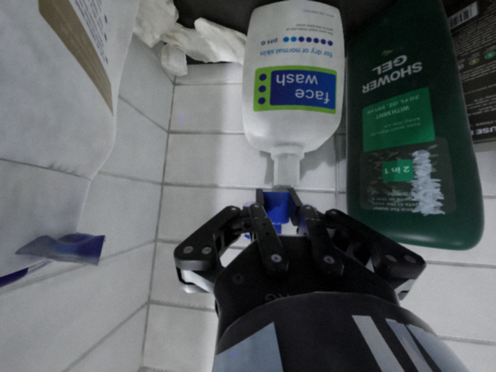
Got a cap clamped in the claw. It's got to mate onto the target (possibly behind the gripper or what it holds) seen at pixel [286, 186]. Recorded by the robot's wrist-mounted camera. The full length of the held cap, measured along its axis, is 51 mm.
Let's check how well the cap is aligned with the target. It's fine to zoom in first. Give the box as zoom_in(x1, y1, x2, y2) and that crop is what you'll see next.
zoom_in(240, 150, 340, 250)
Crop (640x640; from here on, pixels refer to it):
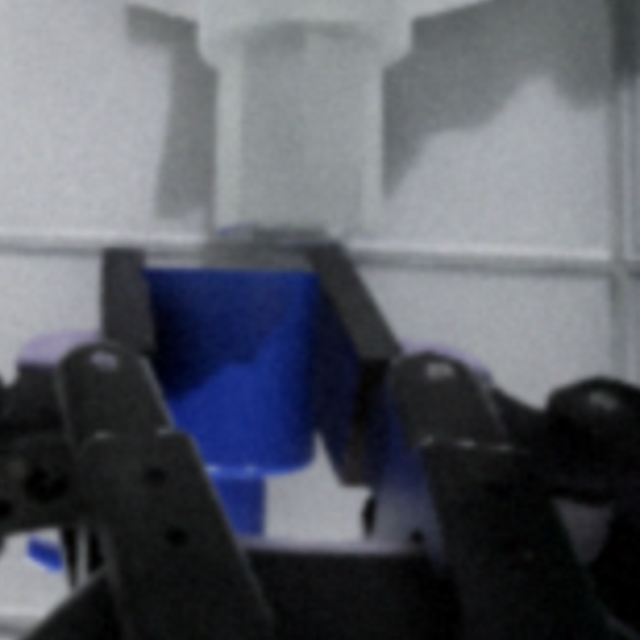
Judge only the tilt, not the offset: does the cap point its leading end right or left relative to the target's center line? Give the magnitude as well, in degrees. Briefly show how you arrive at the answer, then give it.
Leading end at [226, 269]
30 mm back along its center line: [222, 453]
If it were straight, that would be at [220, 455]
The difference has a component of 1.6 px right
At about 6.3 px/mm, that's 1.6 / 6.3 = 0.3 mm
Its rear end leans asin(0.3 / 30) = 1° that way, so its leading end points left
So: left, 1 degree
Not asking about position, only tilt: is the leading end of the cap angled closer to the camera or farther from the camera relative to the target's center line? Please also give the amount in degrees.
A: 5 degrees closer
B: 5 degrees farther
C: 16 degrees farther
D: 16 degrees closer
A
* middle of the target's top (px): [296, 233]
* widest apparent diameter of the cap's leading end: 186 px
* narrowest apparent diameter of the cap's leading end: 2 px
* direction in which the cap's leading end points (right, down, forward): [0.03, -1.00, 0.04]
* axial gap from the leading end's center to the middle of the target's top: 5.4 mm
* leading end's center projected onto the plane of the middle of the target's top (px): [227, 237]
